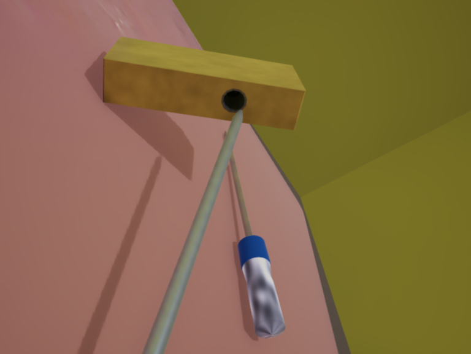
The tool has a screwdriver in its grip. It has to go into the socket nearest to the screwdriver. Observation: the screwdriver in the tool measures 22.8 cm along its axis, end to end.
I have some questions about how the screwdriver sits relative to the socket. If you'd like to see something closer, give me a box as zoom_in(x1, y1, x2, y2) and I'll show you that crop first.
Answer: zoom_in(180, 50, 280, 150)
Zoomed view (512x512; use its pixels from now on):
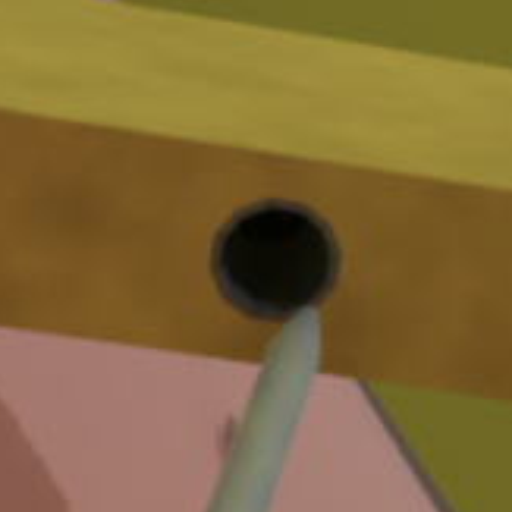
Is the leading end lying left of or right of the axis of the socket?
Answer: right
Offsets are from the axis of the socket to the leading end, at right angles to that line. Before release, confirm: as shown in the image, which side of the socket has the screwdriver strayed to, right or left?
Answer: Right
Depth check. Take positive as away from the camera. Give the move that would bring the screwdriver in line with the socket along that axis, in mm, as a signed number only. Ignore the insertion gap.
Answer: -3.3
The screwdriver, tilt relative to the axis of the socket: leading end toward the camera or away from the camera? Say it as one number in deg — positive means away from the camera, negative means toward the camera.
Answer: -1.4
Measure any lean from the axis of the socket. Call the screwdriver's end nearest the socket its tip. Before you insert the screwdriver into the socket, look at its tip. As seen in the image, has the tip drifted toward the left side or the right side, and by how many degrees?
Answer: The right side, 12.5 degrees
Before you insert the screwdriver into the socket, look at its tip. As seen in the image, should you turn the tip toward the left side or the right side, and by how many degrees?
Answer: The left side, 12.5 degrees
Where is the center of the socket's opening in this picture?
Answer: [275, 261]
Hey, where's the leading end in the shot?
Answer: [308, 314]
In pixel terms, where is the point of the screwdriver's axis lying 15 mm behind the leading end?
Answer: [277, 401]
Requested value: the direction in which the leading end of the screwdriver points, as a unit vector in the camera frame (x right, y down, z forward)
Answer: [0.17, -0.57, 0.81]
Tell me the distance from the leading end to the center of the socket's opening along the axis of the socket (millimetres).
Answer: 3.9
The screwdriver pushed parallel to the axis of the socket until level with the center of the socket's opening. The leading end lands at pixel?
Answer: [305, 295]
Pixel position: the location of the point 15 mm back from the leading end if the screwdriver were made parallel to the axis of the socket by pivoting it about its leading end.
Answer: [319, 393]
